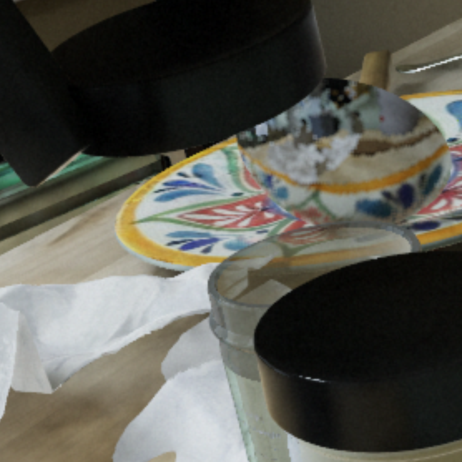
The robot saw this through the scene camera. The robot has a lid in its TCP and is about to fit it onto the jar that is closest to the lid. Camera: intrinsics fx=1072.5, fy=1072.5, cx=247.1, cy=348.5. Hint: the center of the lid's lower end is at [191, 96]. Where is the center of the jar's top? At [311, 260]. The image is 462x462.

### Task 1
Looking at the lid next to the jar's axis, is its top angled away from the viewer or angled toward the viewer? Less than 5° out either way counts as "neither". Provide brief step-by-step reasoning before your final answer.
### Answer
If it were straight, the lid would be seen about 79° from end-on
It's seen about 72° from end-on
Its top leans 79 - 72 = 7° toward the viewer, so its leading end points away from the viewer
Answer: Toward

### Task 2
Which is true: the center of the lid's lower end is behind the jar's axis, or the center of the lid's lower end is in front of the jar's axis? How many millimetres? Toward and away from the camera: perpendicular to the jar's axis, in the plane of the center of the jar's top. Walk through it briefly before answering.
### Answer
Leading end at [191, 96], jar at [311, 260]
Gap along the axis ≈ 42.4 mm
Pushed straight on, it lands at [240, 298]
Its miss has a component of 21.1 px toward the viewer
Scale that way ≈ 1.73 px/mm
Offset = 21.1 / 1.73 = 12.2 mm
Answer: 12.2 mm in front

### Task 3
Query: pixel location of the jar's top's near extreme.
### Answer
[325, 301]

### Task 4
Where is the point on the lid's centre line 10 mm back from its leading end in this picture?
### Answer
[177, 45]

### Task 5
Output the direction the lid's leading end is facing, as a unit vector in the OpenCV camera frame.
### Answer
[0.23, 0.82, 0.53]

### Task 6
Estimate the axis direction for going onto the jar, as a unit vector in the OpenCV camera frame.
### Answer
[0.22, 0.88, 0.42]

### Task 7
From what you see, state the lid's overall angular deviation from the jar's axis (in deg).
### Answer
7
